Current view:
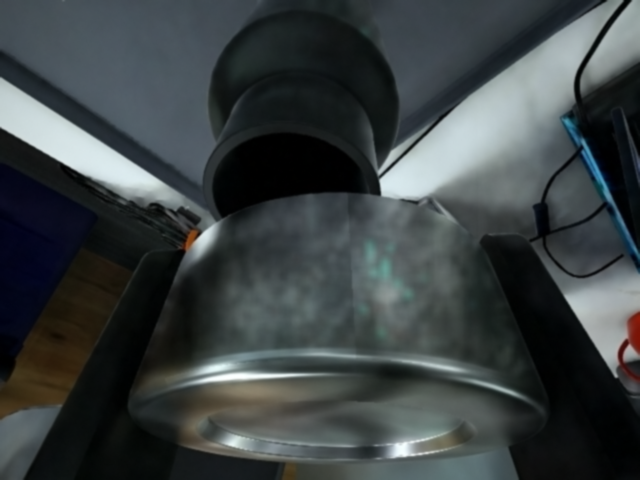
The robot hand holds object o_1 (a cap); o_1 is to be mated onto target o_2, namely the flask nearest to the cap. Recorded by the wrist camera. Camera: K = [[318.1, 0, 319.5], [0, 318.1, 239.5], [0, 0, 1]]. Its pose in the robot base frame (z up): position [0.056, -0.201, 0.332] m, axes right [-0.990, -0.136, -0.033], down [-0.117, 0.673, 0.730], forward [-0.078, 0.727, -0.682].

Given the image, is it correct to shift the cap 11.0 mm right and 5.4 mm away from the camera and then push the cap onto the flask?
Not yet. That move goes the wrong way. Move the cap 11.0 mm left and 5.4 mm away from the camera. Then slide it straight on.
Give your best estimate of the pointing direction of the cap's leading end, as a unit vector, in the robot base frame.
[0.02, -0.02, -1.00]
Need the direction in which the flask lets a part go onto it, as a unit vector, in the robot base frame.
[0.00, 0.00, -1.00]
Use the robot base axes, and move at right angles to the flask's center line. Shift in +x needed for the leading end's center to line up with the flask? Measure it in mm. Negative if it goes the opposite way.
10.7
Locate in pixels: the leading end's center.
(333, 304)
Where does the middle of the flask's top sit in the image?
(292, 205)
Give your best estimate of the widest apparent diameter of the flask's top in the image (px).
180 px
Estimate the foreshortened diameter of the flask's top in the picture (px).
137 px
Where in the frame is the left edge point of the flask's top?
(202, 198)
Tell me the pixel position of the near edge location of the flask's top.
(293, 120)
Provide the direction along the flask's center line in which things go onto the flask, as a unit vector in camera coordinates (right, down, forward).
[0.03, -0.73, 0.68]
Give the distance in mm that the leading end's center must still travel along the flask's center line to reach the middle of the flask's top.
34.4 mm
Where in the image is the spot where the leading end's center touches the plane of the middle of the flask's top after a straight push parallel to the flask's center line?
(333, 193)
